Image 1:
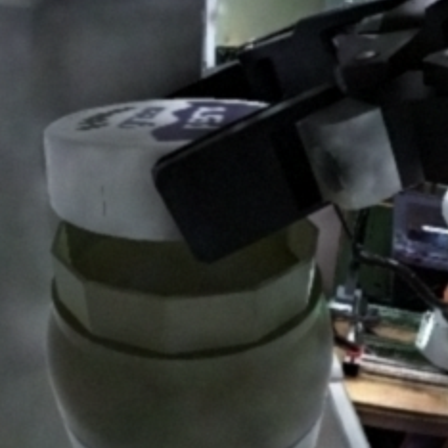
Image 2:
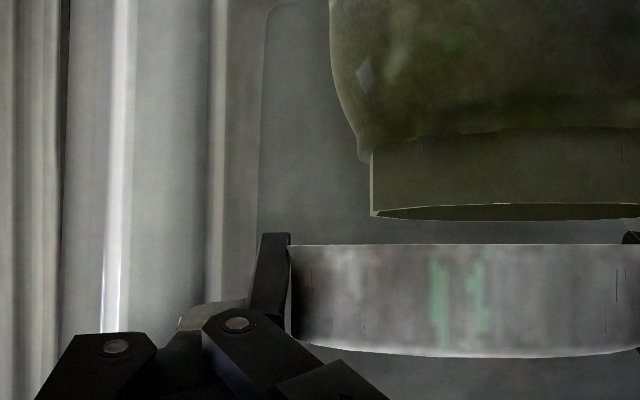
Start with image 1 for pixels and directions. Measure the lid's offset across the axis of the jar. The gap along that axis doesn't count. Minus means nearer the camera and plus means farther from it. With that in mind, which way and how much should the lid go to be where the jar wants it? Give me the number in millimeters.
-15 mm
